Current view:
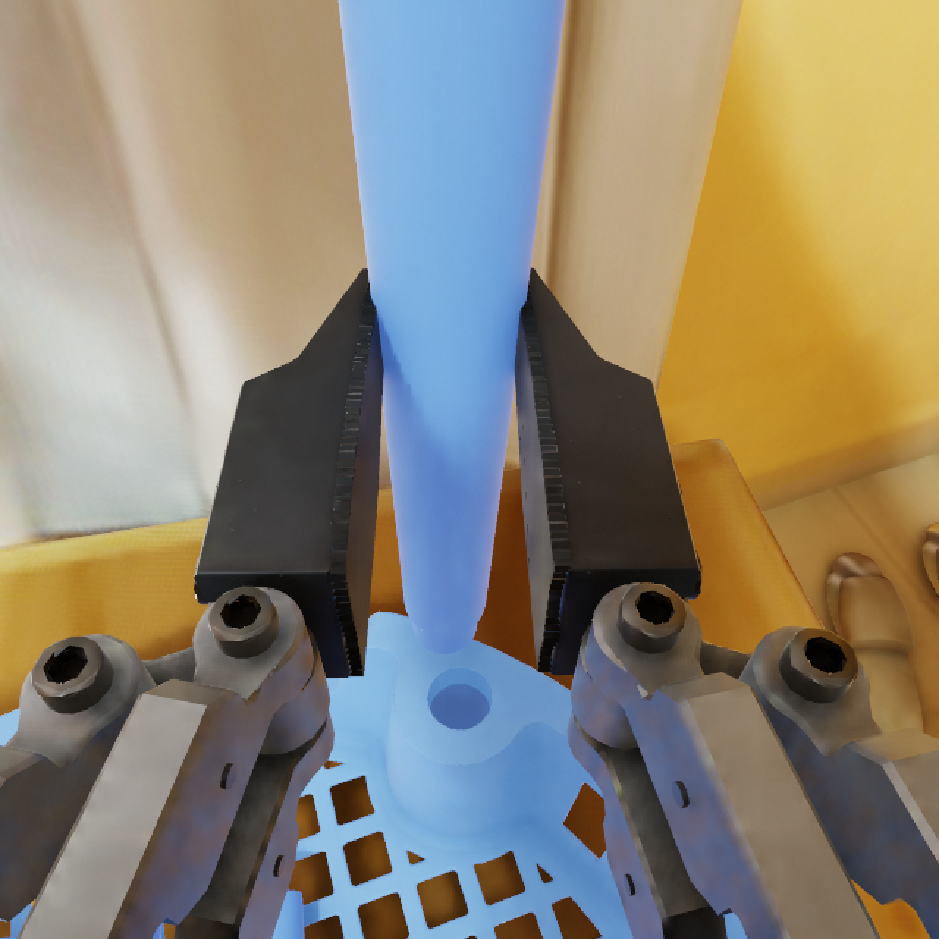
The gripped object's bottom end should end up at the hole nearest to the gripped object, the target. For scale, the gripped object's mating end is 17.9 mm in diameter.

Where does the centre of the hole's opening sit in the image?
(459, 697)
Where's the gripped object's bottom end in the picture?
(445, 624)
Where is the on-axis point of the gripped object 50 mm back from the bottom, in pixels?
(445, 549)
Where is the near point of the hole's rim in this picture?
(460, 729)
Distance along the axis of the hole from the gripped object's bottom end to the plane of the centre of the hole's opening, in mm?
22 mm
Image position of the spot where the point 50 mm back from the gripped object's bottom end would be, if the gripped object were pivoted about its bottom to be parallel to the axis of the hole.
(441, 524)
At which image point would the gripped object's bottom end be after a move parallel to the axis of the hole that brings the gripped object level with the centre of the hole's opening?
(446, 657)
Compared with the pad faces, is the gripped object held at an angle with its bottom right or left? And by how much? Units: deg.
Left, 1 degree
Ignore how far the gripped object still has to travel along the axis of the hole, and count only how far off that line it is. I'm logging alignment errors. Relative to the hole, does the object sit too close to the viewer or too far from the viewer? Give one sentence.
It sits too far from the viewer.
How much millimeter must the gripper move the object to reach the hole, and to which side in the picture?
4 mm to the right
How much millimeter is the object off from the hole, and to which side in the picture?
4 mm to the left
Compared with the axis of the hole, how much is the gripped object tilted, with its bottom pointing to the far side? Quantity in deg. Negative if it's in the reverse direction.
8
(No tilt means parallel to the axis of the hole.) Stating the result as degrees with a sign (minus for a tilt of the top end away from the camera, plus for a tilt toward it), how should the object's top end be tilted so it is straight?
-8°
